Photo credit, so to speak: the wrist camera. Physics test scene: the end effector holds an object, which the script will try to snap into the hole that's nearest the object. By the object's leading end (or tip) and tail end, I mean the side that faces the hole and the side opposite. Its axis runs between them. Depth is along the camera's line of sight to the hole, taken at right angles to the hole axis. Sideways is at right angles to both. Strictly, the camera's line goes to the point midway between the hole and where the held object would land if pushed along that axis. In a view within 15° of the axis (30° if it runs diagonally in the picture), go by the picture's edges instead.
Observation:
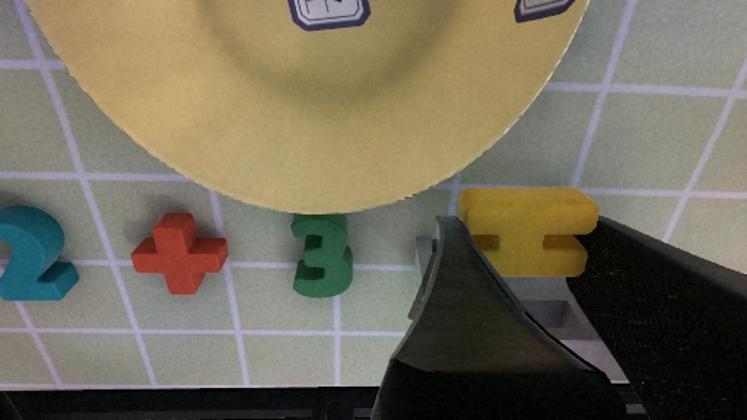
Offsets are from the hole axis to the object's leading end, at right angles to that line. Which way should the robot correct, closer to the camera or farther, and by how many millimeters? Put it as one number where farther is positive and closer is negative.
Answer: +2.6 mm
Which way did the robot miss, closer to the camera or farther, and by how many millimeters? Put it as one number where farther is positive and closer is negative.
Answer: -2.6 mm
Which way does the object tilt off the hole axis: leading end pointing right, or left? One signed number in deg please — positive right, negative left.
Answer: +0.7
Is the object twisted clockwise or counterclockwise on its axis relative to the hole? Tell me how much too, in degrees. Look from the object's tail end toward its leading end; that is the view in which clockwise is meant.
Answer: 0.3° counterclockwise
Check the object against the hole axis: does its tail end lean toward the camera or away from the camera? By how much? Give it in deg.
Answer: 2.6° away
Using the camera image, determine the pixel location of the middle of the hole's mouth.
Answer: (518, 313)
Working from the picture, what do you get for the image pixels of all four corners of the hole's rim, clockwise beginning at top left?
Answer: (458, 300), (567, 300), (583, 327), (465, 327)
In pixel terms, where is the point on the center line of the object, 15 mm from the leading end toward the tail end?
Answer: (522, 220)
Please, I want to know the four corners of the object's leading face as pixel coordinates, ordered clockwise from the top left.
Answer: (452, 256), (564, 256), (582, 278), (459, 278)
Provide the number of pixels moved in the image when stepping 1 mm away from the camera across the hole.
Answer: 2.1
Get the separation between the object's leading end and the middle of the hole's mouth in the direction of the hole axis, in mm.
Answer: 18.6
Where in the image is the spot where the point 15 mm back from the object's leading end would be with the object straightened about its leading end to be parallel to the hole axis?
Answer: (522, 221)
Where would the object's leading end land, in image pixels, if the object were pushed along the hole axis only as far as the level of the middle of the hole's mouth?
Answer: (505, 315)
